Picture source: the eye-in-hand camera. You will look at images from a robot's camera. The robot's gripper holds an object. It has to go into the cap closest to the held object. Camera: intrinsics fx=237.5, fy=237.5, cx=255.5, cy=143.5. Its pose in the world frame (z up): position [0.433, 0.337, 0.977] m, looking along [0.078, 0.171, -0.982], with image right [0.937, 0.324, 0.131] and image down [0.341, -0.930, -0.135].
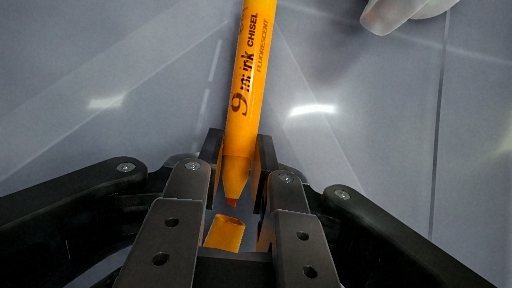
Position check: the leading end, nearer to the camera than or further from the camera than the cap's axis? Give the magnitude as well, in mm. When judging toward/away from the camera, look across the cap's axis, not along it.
Unclear from this view: probably between 7.0 mm nearer and 4.0 mm further. I'd look again from closer, or from another side.

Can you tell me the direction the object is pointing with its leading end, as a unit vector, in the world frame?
[0.20, -0.98, -0.05]

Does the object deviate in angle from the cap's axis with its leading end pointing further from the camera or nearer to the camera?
Further

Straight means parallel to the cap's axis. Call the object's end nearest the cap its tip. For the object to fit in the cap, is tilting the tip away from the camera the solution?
No

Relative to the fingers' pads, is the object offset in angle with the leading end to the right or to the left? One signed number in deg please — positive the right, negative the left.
0

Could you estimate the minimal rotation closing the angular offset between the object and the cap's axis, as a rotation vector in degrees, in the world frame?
[-1, 0, -12]

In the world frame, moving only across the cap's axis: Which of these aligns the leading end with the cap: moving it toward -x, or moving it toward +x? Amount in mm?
1.5 mm +x

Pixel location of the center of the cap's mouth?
(230, 219)

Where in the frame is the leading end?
(231, 207)

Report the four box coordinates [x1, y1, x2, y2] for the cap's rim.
[217, 214, 243, 225]

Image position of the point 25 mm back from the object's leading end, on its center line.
(238, 159)

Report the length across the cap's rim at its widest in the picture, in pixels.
27

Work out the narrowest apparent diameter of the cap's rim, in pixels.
5

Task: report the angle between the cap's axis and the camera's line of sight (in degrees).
80

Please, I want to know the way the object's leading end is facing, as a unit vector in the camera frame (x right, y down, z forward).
[-0.13, 0.99, -0.10]

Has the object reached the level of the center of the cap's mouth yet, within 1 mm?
No

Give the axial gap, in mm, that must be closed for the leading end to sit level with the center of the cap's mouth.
5.8 mm

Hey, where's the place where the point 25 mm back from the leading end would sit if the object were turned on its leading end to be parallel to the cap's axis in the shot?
(247, 161)

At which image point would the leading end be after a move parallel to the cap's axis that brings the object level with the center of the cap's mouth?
(227, 218)

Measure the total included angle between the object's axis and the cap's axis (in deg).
12
